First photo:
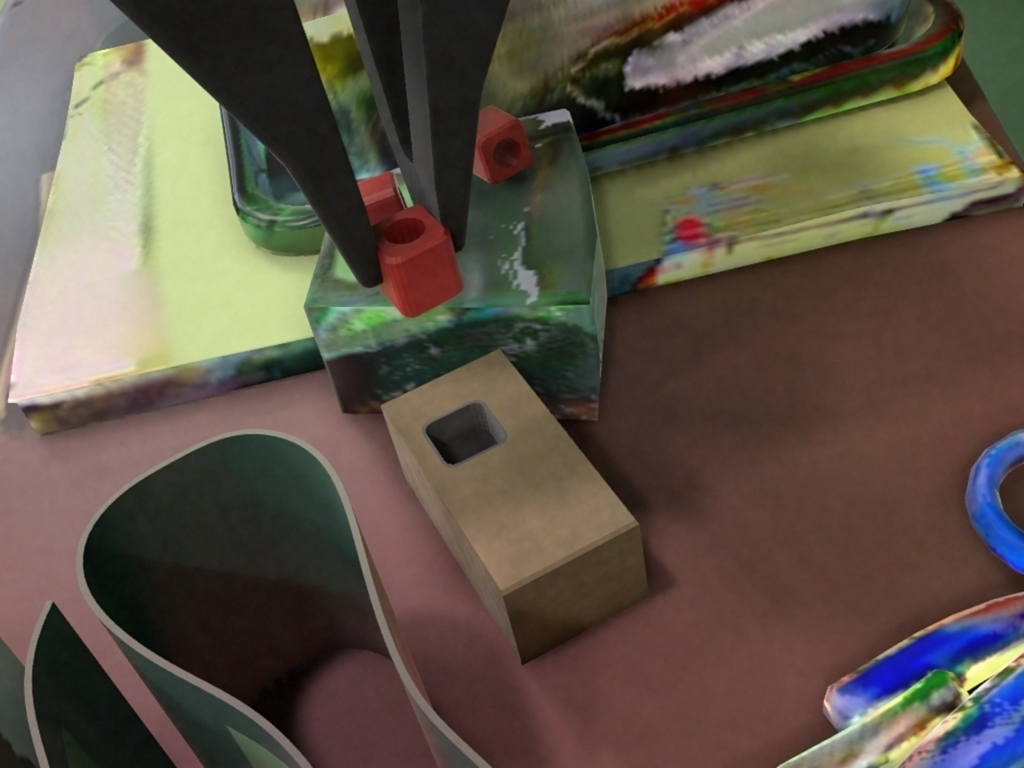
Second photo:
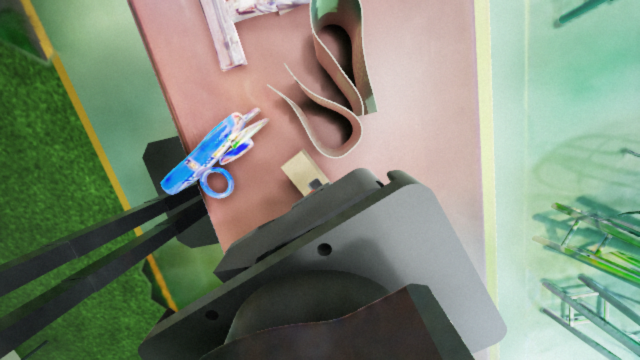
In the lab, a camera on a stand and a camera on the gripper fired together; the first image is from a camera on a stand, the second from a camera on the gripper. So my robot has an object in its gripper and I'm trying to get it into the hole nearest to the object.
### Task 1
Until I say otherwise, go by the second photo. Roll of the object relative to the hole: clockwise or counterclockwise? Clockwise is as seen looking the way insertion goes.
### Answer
counterclockwise
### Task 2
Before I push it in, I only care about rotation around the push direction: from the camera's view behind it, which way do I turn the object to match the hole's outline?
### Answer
Clockwise
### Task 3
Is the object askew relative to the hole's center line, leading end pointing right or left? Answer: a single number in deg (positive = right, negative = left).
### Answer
-1
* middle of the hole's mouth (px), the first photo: (464, 432)
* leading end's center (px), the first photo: (423, 290)
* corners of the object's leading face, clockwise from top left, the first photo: (378, 289), (436, 259), (469, 292), (408, 324)
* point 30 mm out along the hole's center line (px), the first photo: (429, 307)
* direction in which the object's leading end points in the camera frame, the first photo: [0.17, 0.69, 0.70]
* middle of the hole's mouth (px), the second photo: (315, 186)
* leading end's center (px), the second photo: (313, 197)
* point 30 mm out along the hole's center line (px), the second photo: (313, 196)
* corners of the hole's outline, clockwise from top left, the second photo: (307, 185), (316, 177), (324, 187), (314, 194)
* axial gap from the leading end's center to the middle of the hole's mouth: 33.7 mm
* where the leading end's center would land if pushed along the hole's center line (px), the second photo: (316, 185)
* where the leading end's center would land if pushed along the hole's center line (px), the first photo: (463, 433)
